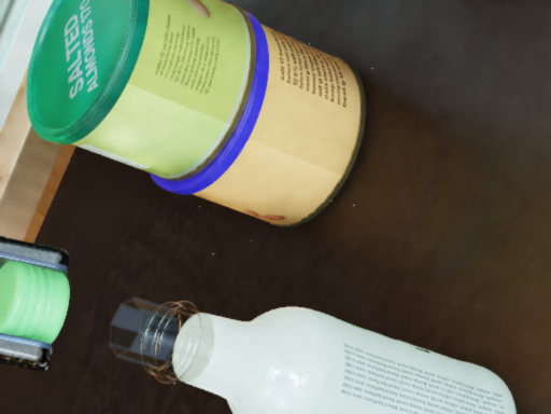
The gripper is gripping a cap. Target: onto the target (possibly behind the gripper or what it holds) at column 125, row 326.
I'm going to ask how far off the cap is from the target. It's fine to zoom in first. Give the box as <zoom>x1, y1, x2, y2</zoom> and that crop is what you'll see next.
<zoom>0, 200, 200, 400</zoom>
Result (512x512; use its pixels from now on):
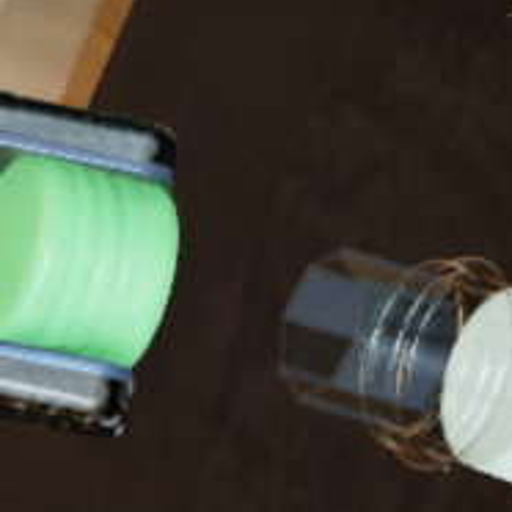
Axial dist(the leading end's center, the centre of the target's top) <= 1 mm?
no
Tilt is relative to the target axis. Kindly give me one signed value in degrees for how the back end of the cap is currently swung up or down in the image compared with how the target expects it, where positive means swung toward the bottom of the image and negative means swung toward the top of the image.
+2°
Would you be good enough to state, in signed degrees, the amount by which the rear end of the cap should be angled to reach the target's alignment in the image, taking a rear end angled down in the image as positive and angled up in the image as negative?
-2°
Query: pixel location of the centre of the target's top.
(321, 324)
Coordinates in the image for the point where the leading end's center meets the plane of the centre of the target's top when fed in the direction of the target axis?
(306, 333)
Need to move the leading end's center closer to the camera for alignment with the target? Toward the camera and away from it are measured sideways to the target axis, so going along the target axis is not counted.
yes
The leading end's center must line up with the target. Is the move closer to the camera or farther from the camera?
closer
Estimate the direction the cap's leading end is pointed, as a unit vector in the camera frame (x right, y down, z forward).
[0.83, 0.27, 0.48]
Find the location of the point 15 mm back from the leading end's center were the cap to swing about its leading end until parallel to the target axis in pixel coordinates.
(28, 250)
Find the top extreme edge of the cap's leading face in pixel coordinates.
(160, 182)
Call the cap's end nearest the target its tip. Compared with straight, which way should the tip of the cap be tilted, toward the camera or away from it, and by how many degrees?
Away from the camera, 6°
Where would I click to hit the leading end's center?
(132, 282)
